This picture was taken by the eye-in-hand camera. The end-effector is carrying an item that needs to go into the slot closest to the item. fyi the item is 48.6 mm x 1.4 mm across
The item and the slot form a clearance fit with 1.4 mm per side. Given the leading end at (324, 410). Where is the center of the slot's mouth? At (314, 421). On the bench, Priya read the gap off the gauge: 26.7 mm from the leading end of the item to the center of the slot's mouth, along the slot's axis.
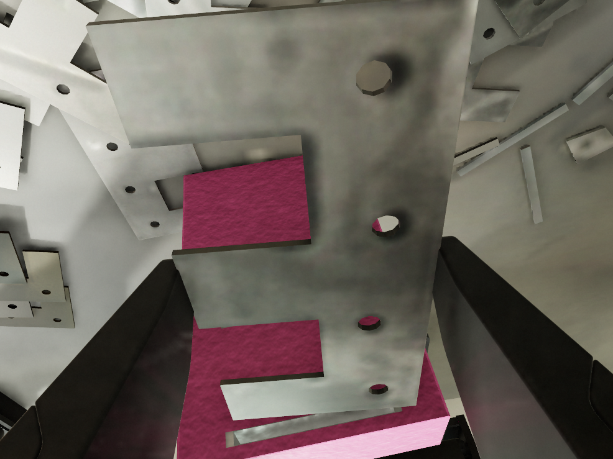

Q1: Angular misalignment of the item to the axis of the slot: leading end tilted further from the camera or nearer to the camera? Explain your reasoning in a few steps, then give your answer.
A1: If it were straight, the item would be seen about 21° from end-on
It's seen about 27° from end-on
Its back end leans 27 - 21 = 6° further from the camera, so its leading end points nearer to the camera
Answer: Nearer
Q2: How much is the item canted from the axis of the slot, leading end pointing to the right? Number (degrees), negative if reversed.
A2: -2
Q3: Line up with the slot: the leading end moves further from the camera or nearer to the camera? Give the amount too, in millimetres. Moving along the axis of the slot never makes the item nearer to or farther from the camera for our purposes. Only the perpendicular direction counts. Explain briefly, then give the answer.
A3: Leading end at (324, 410), slot at (314, 421)
Gap along the axis ≈ 26.7 mm
Pushed straight in, it lands at (329, 443)
Its miss has a component of 24.1 px nearer to the camera
Scale that way ≈ 3.32 px/mm
Offset = 24.1 / 3.32 = 7.3 mm
Answer: Further, 7.3 mm
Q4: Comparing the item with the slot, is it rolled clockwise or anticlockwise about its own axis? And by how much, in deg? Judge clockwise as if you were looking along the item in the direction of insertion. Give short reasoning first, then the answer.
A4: Across its leading end, its midline runs from (233, 417) to (415, 403)
Matched to the slot, that would run from (233, 428) to (412, 393)
So it's rolled about 7° clockwise
Answer: Clockwise, 7 degrees
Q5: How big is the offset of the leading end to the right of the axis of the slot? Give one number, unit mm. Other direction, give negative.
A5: +3.5
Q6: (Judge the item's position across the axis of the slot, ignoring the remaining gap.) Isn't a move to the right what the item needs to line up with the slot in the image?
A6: No
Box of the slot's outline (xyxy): [233, 398, 394, 445]
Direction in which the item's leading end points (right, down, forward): [0.06, 0.75, 0.65]
